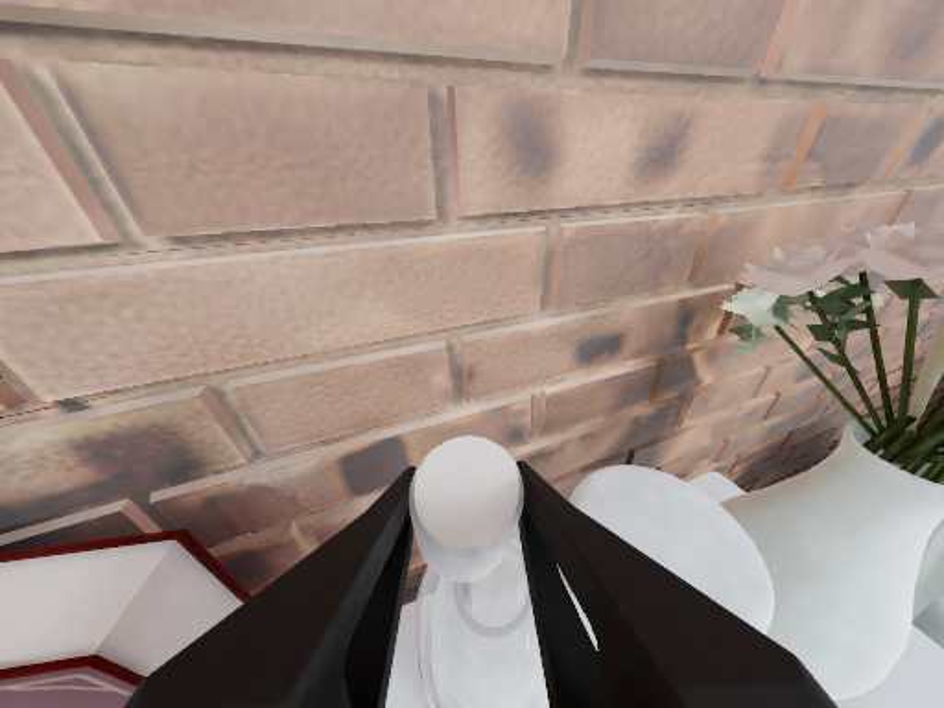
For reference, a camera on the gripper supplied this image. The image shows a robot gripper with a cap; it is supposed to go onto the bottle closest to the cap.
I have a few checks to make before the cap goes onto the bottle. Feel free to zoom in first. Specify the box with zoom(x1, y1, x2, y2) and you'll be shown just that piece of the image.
zoom(360, 380, 620, 640)
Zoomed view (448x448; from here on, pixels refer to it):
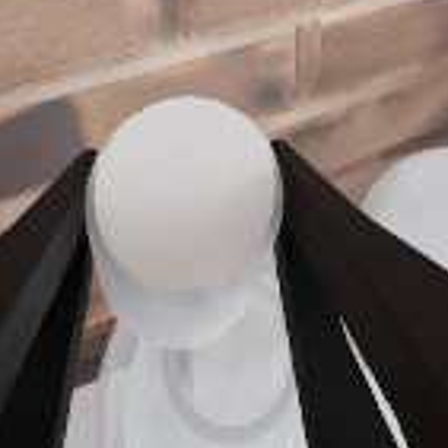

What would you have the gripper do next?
Swing the cap's top 4 degrees left and 11 degrees away from the camera, pivoting on its leading end. Move the cap 10.1 mm right. Then slide it straight on.

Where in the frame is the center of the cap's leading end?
(182, 240)

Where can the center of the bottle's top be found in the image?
(229, 295)

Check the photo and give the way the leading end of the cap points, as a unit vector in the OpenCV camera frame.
[-0.03, 0.74, 0.67]

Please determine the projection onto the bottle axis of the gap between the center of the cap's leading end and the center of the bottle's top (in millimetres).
23.6 mm

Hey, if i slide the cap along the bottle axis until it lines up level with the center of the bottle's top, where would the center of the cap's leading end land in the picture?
(187, 295)

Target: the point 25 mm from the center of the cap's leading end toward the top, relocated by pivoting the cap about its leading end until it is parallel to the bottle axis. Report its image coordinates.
(175, 166)
